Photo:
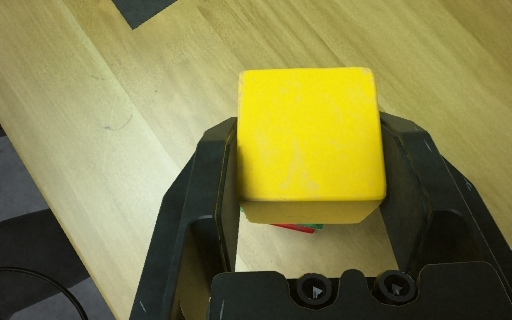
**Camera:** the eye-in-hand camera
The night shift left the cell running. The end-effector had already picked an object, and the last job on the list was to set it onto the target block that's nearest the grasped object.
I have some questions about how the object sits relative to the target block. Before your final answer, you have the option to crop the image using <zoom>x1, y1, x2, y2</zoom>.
<zoom>180, 70, 410, 300</zoom>
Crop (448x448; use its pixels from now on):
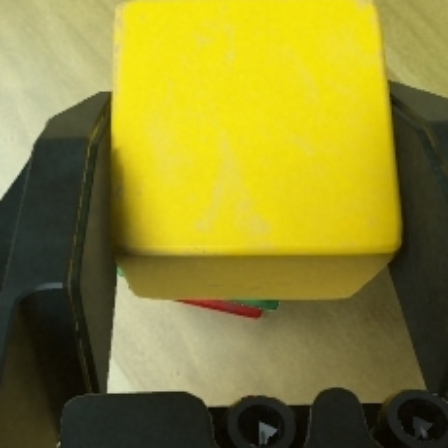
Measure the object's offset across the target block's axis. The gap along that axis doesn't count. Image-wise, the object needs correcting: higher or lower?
Higher
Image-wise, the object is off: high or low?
Low
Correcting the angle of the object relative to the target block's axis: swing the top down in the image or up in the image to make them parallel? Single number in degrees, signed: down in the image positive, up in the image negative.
9
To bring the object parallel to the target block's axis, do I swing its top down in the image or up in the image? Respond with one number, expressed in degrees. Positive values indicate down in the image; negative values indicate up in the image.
9
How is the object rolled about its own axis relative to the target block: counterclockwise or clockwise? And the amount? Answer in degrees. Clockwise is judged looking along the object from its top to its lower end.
13° counterclockwise
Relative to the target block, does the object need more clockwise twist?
Yes.
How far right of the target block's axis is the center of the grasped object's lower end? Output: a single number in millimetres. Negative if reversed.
4.8
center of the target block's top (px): (212, 211)
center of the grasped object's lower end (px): (237, 197)
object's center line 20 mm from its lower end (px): (242, 162)
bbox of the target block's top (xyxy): [112, 115, 312, 313]
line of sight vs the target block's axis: 7°
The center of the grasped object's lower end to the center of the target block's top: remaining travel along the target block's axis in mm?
Unclear when looking along the axis: about 18 to 37 mm. A side view would help.
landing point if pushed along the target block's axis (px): (233, 217)
